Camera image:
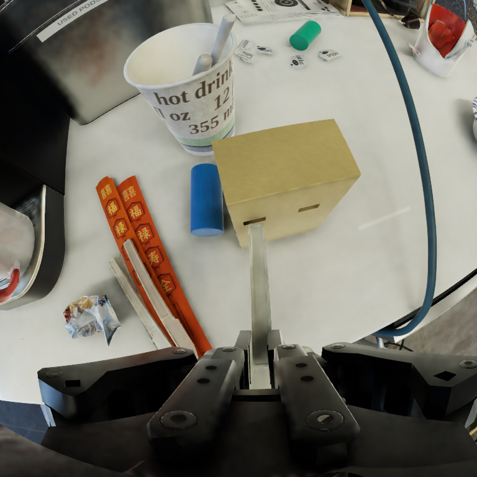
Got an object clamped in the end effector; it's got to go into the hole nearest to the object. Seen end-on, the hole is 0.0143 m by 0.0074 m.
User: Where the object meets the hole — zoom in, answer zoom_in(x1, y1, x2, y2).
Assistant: zoom_in(220, 180, 320, 280)
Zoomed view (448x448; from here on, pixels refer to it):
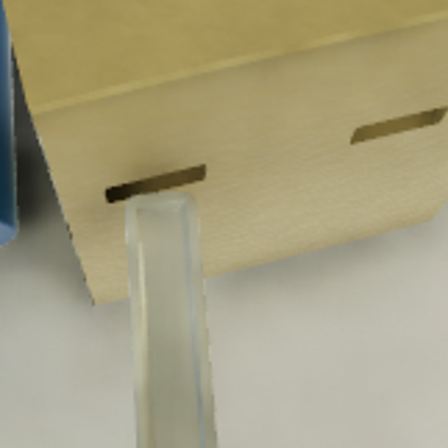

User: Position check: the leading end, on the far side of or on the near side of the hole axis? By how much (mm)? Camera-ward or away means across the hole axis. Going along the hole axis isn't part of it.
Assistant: 5 mm to the near side

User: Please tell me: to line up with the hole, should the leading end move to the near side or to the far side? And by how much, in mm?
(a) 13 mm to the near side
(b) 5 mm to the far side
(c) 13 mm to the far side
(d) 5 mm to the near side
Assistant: b

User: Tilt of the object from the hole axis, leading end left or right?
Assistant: right

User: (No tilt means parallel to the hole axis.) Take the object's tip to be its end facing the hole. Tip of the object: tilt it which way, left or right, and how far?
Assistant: 11° to the left
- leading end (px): (160, 195)
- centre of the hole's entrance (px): (155, 184)
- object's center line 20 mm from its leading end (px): (170, 345)
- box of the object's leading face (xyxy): [123, 190, 196, 201]
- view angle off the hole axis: 73°
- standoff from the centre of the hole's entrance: 3 mm
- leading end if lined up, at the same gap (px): (161, 205)
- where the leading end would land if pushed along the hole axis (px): (154, 174)
